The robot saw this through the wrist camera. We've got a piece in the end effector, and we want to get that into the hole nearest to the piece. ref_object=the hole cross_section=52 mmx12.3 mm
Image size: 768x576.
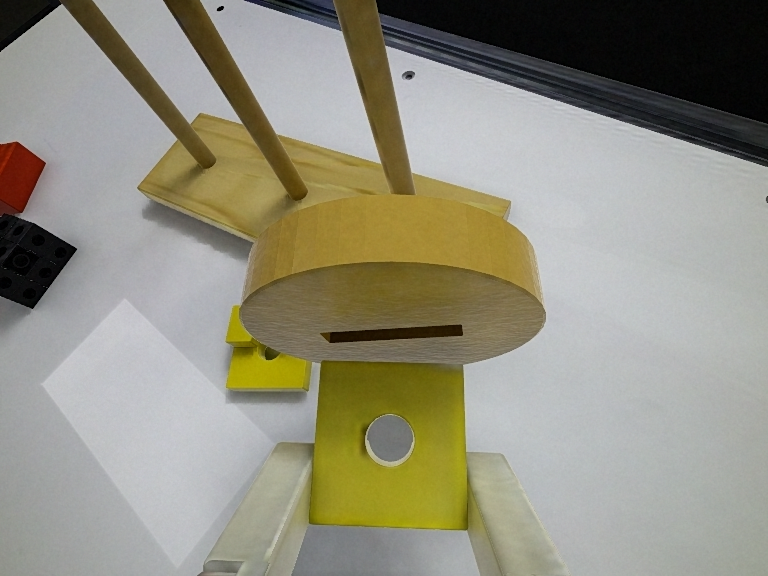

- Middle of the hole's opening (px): (391, 334)
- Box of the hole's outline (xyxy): [319, 324, 463, 343]
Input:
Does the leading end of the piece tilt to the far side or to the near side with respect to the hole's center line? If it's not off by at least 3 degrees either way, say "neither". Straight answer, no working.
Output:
Near side
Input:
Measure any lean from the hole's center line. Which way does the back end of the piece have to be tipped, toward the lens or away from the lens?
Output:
Toward the lens
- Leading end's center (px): (391, 364)
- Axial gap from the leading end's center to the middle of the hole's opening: 11.1 mm
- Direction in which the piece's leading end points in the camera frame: [0.03, -0.95, 0.31]
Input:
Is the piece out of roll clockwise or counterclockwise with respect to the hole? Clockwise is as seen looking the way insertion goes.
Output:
Clockwise
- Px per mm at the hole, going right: 2.7
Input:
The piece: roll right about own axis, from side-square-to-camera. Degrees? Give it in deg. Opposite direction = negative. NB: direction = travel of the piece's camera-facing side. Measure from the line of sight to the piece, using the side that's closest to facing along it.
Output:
-0.8
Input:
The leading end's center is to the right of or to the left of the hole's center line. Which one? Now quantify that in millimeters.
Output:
0.2 mm right
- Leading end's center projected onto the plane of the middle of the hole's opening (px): (391, 334)
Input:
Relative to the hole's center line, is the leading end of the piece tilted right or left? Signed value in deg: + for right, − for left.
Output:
+1.0
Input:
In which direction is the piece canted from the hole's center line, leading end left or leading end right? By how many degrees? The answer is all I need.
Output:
1.0 degrees right
